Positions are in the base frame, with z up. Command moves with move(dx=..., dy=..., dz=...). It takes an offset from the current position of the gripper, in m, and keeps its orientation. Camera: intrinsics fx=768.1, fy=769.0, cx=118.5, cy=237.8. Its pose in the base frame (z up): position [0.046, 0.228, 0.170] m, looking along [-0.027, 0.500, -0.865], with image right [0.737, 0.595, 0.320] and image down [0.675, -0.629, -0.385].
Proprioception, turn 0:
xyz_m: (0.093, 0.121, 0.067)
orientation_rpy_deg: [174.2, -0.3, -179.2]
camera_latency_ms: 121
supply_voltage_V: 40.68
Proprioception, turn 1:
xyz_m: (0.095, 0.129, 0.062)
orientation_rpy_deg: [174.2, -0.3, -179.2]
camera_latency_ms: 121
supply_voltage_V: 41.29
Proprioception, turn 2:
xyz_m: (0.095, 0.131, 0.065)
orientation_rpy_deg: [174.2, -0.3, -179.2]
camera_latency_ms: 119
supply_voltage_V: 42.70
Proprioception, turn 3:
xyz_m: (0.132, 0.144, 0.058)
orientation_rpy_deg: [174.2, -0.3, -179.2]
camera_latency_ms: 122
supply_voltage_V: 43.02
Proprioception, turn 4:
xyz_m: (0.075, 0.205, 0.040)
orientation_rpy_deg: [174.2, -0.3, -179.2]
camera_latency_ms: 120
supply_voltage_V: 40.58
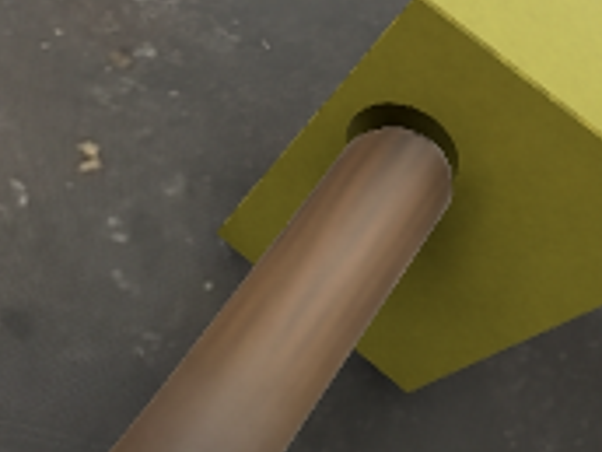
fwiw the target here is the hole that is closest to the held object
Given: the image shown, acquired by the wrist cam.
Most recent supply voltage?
40.58 V
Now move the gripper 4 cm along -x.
move(dx=-0.040, dy=0.000, dz=0.000)
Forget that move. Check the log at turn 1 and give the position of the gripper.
(0.095, 0.129, 0.062)
